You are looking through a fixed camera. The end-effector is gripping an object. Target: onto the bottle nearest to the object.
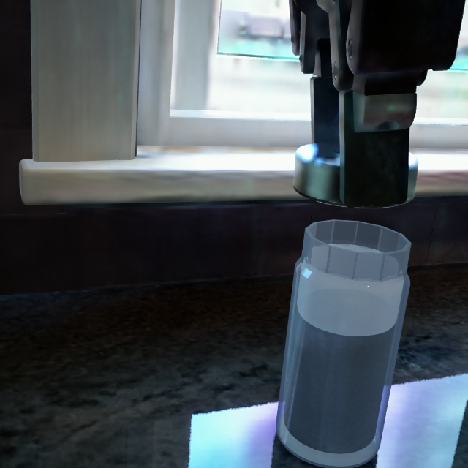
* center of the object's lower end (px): (352, 190)
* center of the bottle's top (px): (357, 235)
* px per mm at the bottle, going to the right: 2.8
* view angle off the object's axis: 74°
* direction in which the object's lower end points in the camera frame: [-0.03, 0.94, 0.35]

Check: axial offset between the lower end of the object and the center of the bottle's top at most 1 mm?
no
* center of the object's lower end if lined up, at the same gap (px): (363, 196)

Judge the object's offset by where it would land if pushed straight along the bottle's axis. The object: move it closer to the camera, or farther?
Closer

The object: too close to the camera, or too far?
Too far

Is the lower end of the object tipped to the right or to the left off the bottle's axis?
right

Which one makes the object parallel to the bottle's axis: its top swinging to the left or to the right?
right

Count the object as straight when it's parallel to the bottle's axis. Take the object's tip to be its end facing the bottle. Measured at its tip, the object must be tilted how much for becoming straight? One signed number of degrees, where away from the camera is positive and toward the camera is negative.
-2°
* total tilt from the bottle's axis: 4°
